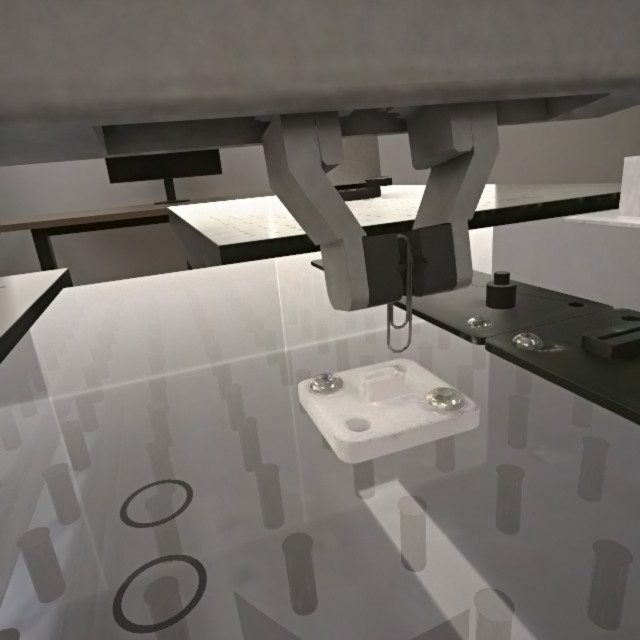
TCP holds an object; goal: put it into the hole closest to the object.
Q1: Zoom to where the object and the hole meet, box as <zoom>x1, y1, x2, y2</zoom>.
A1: <zoom>320, 260, 470, 410</zoom>
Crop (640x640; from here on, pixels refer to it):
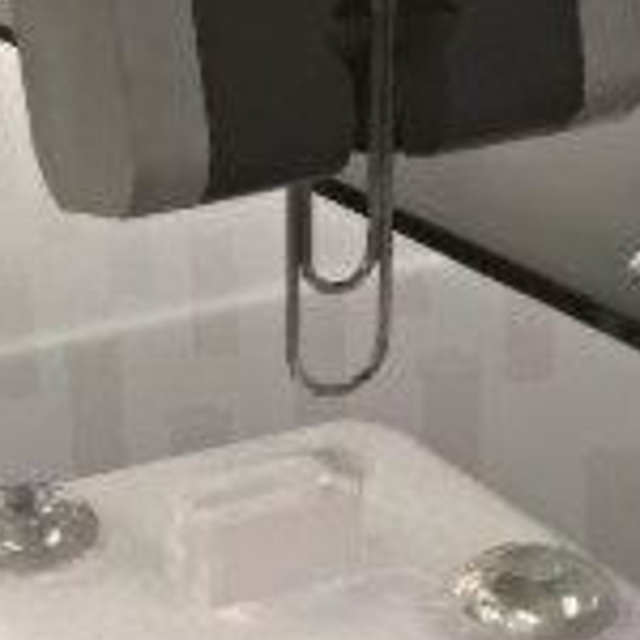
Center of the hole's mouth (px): (261,487)
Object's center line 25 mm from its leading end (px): (342,42)
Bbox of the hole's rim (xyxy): [186, 465, 334, 509]
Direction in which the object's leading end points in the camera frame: [0.06, 0.91, 0.41]
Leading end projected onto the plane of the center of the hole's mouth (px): (339,450)
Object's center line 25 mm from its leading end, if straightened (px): (326,32)
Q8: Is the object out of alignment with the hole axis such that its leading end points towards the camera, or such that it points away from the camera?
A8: Away
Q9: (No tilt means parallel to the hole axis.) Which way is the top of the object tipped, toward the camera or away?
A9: toward
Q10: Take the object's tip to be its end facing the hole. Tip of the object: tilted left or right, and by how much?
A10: Left by 2.2°
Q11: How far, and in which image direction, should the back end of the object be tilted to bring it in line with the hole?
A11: 2.2° to the left
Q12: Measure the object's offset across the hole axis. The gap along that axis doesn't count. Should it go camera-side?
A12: Yes.
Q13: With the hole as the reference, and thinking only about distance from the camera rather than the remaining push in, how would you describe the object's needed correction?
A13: Closer to the camera
